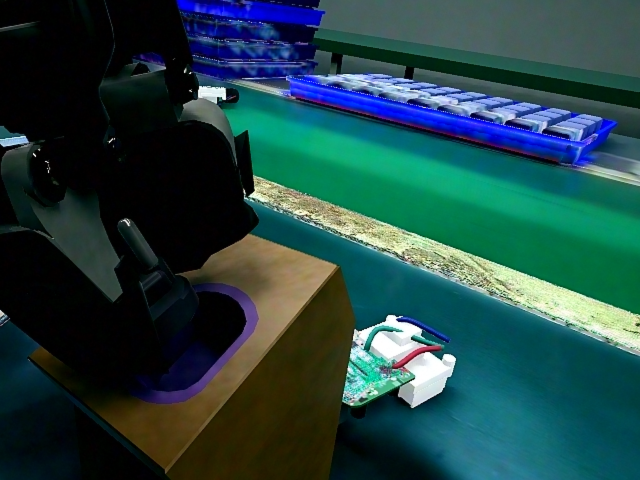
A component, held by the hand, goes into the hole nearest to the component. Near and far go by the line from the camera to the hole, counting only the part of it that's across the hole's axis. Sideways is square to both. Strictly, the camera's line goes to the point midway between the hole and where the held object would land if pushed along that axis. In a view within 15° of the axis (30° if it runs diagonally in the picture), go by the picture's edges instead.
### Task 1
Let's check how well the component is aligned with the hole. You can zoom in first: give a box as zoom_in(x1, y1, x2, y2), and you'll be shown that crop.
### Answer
zoom_in(0, 150, 330, 480)
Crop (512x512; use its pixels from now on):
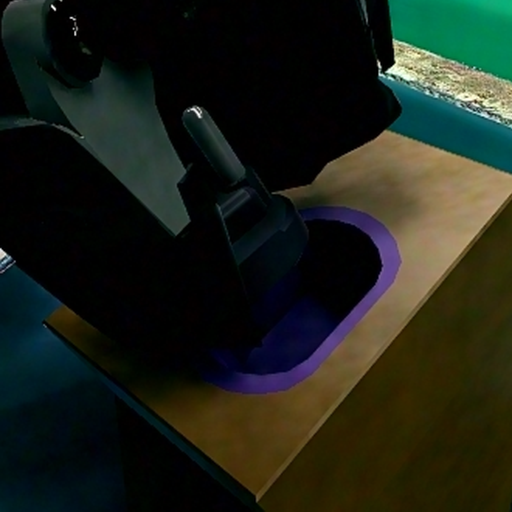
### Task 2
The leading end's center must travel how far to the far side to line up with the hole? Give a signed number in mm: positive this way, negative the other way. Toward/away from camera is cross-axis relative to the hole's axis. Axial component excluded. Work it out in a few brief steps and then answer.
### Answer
Leading end at (234,275), hole at (291,290)
Gap along the axis ≈ 3.8 mm
Pushed straight in, it lands at (244,288)
Its miss has a component of 28.0 px to the far side
Scale that way ≈ 3.98 px/mm
Offset = 28.0 / 3.98 = 7.0 mm
Answer: -7.0
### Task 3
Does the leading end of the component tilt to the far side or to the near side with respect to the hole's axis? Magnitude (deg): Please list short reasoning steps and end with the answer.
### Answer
Leading end at (234,275)
10 mm back along its center line: (202,231)
If it were straight, that would be at (207,236)
The difference has a component of 8.7 px to the far side
At about 3.75 px/mm, that's 8.7 / 3.75 = 2.3 mm
Its back end leans asin(2.3 / 10) = 13° that way, so its leading end points to the near side
Answer: 13 deg to the near side
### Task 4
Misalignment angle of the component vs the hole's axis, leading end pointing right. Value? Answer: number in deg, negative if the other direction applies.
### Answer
1
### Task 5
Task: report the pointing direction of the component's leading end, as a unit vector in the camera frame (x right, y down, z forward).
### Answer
[0.36, 0.80, 0.48]
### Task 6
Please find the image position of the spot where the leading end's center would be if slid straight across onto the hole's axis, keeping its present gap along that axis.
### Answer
(282,276)
